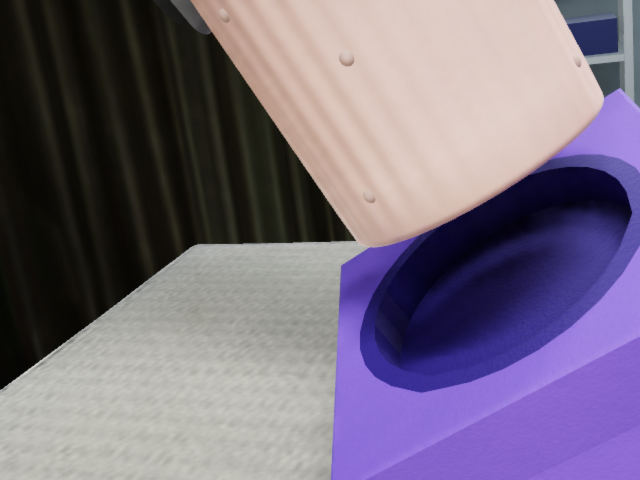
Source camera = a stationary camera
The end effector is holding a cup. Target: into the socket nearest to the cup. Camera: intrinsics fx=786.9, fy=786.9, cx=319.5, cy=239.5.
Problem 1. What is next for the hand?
Tilt the cup's tail end 5 degrees to the left and 12 degrees toward the viewer, pivoting on its leading end. Shift the cup 11 mm to the left and 4 mm toward the viewer. Then slide it straight in.
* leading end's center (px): (476, 172)
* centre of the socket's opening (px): (491, 263)
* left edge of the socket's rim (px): (375, 344)
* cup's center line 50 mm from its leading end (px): (378, 11)
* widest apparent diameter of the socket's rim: 293 px
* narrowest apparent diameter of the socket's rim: 145 px
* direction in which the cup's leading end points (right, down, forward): [0.54, 0.82, 0.16]
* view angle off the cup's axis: 79 degrees
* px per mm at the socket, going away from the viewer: 1.8
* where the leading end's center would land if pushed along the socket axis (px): (521, 234)
